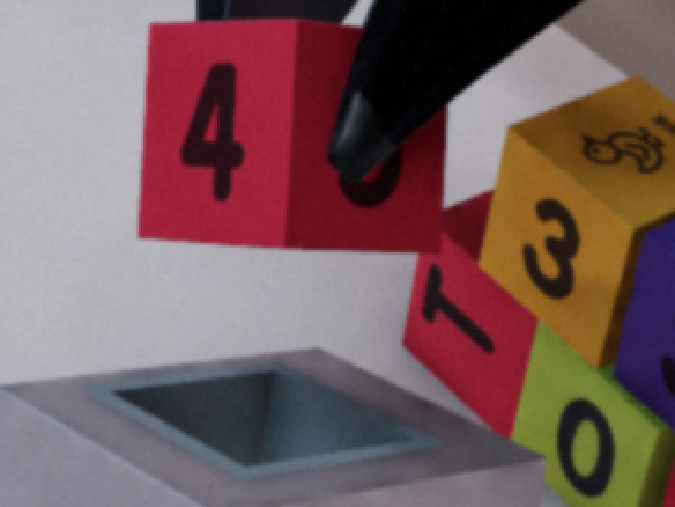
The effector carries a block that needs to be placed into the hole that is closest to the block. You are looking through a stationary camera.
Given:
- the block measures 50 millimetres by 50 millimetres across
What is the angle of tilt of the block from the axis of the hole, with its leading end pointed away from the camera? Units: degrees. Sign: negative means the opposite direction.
-13
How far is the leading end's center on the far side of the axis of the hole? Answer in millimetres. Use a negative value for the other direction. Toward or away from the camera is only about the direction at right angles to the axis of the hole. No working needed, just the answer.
-0.3
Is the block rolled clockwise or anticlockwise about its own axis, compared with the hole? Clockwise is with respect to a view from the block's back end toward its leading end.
Anticlockwise
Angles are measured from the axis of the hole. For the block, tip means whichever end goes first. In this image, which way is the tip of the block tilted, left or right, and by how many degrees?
Right, 5 degrees
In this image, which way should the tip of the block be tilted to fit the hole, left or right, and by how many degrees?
Left, 5 degrees
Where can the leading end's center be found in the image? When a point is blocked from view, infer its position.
[289, 246]
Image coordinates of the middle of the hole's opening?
[261, 415]
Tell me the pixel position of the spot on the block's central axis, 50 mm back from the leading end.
[300, 30]
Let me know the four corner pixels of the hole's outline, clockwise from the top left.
[109, 391], [275, 370], [413, 439], [245, 467]
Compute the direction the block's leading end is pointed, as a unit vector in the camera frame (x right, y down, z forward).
[-0.05, 1.00, -0.04]
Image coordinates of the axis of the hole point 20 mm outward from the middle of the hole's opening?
[273, 334]
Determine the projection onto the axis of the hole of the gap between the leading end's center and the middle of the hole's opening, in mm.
41.6 mm
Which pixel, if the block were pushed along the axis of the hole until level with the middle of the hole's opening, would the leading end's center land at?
[264, 416]
